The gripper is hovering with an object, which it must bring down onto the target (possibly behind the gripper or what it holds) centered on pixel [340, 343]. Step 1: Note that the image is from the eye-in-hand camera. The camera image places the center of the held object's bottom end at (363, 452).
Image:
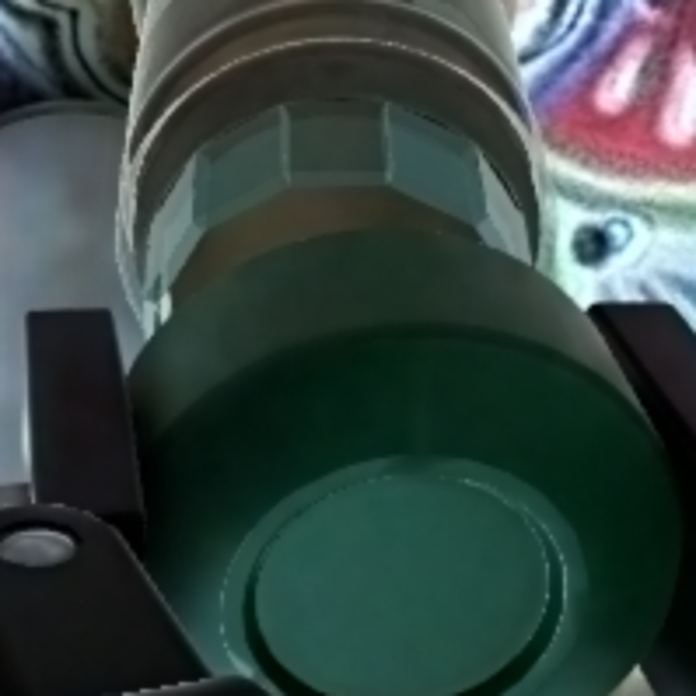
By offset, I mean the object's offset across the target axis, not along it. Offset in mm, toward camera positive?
4.0 mm
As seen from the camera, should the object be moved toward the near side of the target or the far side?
far
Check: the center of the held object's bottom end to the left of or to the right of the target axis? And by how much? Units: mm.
Right, 1.3 mm
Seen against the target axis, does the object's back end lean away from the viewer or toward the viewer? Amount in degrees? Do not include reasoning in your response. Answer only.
Toward, 1°
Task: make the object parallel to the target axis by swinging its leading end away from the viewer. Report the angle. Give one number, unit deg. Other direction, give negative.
-1
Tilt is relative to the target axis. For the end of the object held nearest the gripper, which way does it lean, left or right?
right
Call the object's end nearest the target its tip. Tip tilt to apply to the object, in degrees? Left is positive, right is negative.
-6°
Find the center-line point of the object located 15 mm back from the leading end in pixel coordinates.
(395, 573)
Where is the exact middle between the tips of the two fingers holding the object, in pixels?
(333, 406)
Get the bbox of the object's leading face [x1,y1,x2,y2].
[105, 225, 624, 653]
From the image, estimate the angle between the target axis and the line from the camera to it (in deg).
34°
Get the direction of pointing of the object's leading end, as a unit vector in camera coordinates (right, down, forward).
[0.00, -0.48, 0.88]
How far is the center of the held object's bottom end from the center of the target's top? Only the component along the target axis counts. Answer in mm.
21.3 mm
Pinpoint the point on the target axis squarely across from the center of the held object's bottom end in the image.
(349, 494)
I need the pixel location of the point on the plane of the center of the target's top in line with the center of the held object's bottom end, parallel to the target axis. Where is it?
(353, 303)
